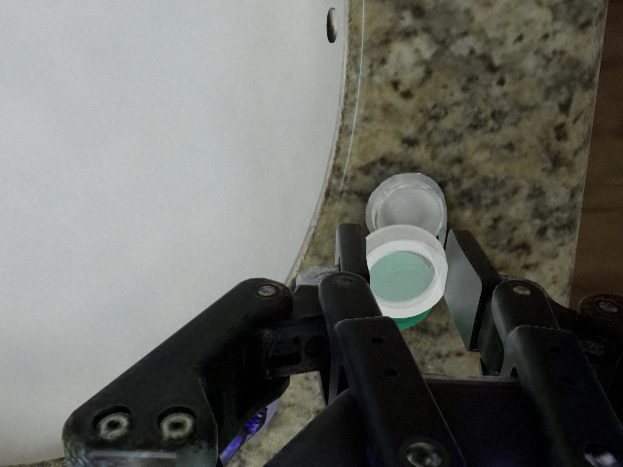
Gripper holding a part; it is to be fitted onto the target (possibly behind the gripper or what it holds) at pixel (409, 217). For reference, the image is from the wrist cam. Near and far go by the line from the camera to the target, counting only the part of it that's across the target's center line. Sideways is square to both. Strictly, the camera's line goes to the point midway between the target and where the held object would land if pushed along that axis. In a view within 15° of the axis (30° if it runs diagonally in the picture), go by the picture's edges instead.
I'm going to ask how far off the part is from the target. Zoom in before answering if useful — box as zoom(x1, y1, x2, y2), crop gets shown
zoom(290, 150, 490, 350)
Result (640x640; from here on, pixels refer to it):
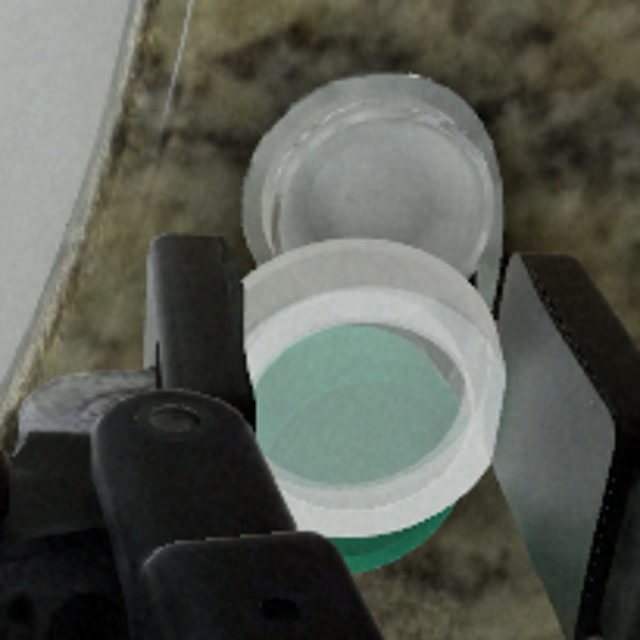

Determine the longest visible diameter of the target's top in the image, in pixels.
231 px

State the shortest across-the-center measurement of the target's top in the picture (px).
204 px

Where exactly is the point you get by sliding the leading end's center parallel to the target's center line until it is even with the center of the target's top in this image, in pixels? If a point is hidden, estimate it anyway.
(290, 268)

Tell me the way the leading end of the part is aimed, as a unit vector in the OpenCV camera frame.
[0.01, -0.46, 0.89]

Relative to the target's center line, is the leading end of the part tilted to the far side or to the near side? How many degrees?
near side, 2 degrees

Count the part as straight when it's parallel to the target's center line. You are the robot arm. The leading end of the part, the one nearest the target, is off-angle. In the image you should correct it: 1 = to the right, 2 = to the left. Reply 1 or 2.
2

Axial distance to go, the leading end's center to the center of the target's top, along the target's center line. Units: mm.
28.7 mm

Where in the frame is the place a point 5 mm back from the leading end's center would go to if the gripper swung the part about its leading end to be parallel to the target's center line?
(357, 394)

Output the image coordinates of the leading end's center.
(346, 373)

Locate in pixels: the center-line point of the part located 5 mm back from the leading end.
(352, 398)

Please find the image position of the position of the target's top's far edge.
(436, 303)

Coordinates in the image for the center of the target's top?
(383, 216)

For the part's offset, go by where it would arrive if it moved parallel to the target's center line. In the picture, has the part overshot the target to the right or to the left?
It has overshot to the left.

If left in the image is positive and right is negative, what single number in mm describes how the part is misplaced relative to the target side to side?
+12.5 mm

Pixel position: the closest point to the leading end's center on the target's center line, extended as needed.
(453, 314)

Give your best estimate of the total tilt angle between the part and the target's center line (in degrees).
7 degrees
